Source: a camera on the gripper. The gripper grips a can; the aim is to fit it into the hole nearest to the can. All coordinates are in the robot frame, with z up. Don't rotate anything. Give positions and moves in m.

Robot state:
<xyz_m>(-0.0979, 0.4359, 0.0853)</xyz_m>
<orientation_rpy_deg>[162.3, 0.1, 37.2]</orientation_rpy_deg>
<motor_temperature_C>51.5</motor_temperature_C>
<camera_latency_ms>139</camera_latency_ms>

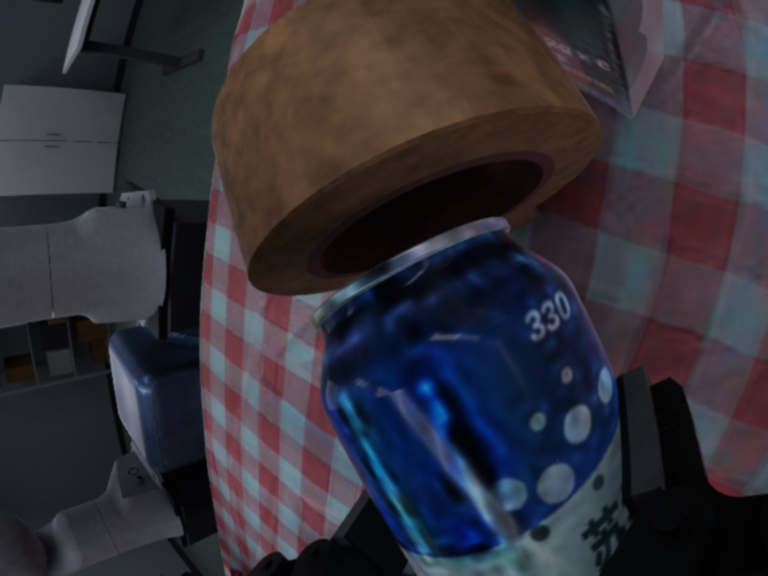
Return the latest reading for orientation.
[162.3, 0.1, 37.2]
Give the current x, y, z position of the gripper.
(-0.0979, 0.4359, 0.0853)
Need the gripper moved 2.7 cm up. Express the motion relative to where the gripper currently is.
(0.0000, 0.0000, 0.0270)
